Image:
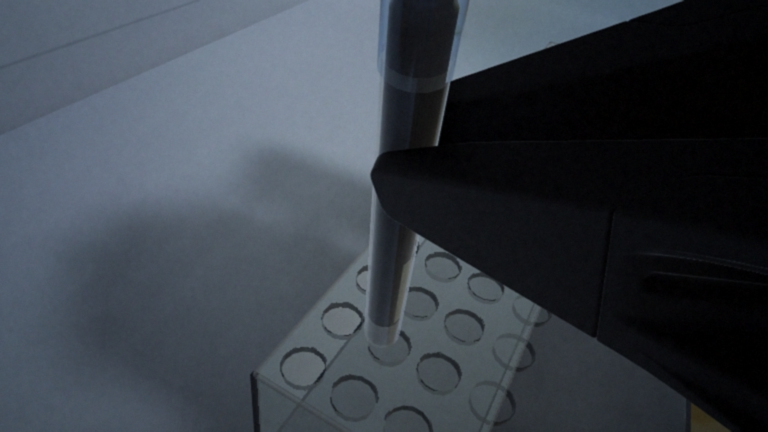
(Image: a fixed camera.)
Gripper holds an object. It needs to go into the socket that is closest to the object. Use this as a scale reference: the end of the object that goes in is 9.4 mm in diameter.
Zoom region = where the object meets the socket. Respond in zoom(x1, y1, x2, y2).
zoom(290, 210, 490, 410)
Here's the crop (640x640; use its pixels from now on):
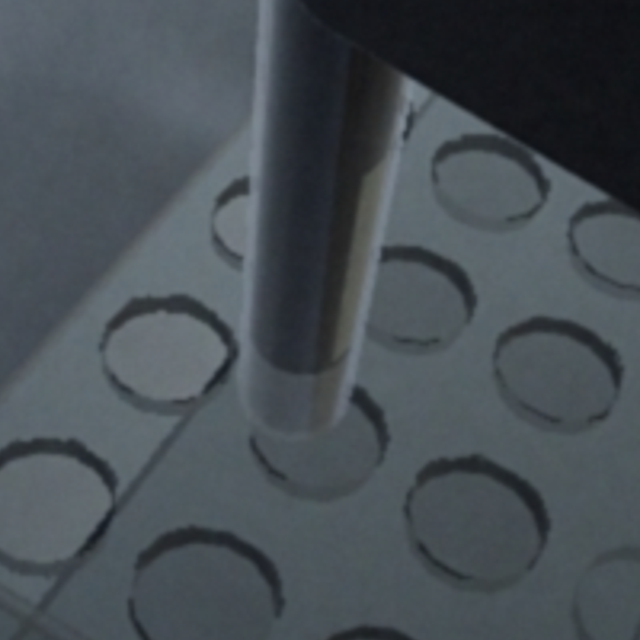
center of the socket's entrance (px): [317, 430]
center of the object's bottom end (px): [294, 386]
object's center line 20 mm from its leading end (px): [308, 276]
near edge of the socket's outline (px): [306, 487]
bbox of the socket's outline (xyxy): [251, 374, 382, 488]
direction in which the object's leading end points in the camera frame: [-0.05, 0.58, 0.81]
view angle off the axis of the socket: 35.3°
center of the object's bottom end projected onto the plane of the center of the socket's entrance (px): [283, 440]
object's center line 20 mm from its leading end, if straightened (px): [326, 227]
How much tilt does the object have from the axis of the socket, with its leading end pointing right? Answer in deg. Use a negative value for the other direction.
1.4
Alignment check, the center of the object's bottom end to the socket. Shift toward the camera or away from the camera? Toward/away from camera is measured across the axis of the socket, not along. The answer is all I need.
away
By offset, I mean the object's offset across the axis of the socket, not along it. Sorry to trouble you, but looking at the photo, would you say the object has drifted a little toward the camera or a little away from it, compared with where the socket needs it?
toward
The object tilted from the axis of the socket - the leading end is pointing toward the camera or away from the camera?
away
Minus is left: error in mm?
-3 mm
